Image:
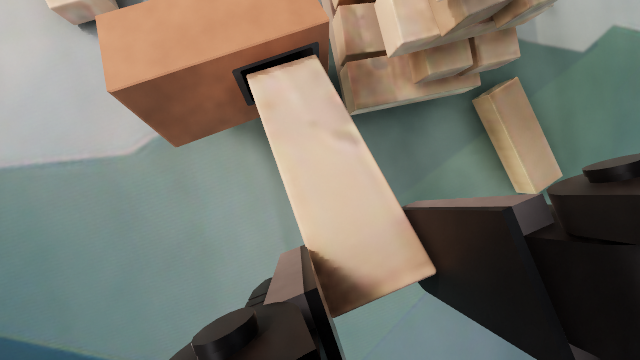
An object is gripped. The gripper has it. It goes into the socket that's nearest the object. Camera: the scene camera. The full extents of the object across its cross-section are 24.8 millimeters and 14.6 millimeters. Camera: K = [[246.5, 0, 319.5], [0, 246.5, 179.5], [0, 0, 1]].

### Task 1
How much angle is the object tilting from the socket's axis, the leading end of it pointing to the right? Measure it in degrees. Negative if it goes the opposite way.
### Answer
1
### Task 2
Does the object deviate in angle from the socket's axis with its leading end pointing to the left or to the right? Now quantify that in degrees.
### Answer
Right, 1°
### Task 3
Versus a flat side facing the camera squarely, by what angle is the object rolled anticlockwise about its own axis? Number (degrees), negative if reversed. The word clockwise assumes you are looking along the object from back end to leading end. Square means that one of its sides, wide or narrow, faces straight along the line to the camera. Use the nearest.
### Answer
-10
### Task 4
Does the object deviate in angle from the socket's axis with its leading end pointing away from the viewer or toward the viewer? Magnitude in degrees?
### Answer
Away, 6°
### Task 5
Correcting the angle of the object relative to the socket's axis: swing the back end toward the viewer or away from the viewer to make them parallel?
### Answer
Away
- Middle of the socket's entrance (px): (280,76)
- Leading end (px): (285,80)
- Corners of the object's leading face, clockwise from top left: (245,73), (316,52), (318,86), (257,105)
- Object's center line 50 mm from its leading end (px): (338,201)
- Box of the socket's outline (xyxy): [239, 46, 314, 102]
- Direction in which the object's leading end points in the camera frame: [-0.36, -0.84, 0.42]
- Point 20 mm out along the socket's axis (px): (300,119)
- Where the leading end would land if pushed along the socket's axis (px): (282,75)
